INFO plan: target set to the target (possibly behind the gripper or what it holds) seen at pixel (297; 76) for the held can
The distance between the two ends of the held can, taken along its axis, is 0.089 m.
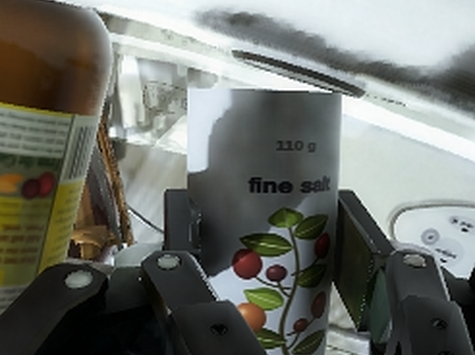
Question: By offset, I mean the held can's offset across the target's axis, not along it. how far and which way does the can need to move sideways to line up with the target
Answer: 7.5 mm right

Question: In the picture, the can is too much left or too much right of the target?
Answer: Too much left

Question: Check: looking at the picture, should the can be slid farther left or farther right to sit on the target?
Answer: Farther right

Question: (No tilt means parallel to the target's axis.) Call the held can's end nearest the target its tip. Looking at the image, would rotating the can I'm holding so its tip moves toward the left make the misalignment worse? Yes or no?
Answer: Yes

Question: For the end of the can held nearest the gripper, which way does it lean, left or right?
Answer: right
